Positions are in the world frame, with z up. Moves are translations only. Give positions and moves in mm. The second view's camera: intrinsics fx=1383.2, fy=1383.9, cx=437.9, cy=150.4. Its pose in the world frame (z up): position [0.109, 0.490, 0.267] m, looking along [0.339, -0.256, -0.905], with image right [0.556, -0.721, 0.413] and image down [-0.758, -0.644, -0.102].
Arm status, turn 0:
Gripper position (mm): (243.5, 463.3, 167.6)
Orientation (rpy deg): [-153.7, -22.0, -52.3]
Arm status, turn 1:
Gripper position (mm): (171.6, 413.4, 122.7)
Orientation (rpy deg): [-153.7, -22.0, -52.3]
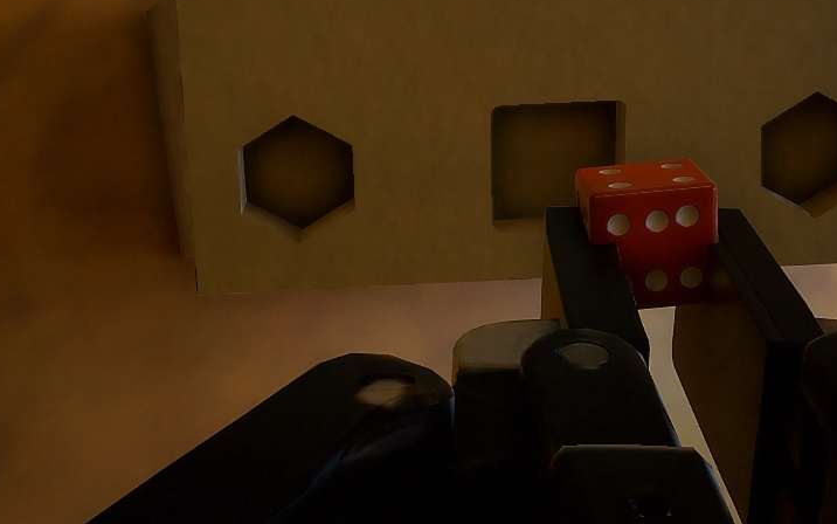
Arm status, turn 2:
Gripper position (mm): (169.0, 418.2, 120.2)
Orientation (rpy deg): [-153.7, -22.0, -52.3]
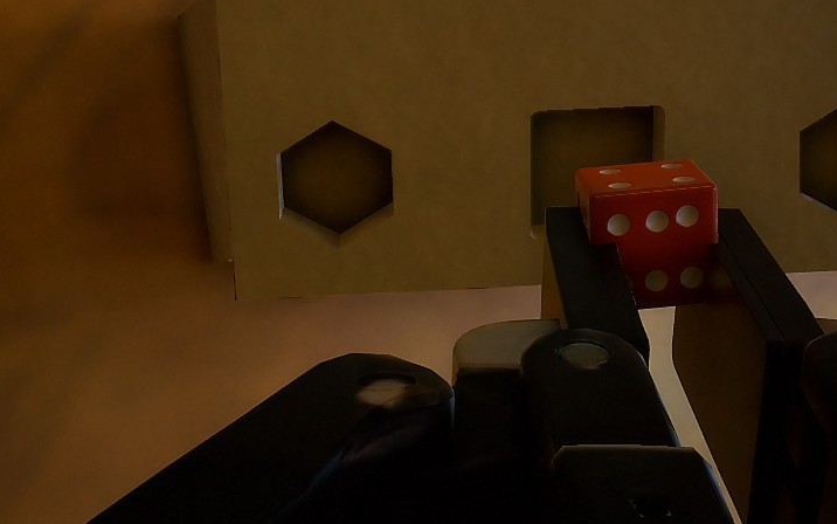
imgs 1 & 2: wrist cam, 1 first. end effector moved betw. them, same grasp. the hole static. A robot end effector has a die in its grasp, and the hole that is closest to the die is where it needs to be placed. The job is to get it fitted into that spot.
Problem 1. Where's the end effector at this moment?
(169.0, 418.2, 120.2)
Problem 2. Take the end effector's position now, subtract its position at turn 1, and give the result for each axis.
(-2.6, 4.8, -2.5)
